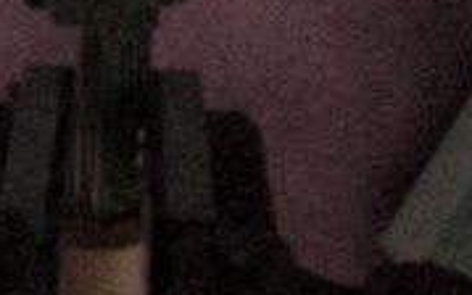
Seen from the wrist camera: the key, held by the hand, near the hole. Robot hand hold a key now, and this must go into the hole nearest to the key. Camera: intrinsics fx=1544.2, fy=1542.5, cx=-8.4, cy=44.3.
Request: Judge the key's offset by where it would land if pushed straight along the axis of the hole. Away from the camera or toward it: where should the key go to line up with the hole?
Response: Away from it

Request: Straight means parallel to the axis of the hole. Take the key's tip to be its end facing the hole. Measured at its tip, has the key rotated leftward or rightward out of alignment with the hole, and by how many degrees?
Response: Leftward, 6°

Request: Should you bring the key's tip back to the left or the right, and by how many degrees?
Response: The right, 6°

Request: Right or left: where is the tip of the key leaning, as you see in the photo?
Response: left

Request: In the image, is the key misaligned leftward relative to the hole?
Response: Yes

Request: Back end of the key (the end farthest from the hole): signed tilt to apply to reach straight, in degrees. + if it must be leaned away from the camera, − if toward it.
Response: 20°
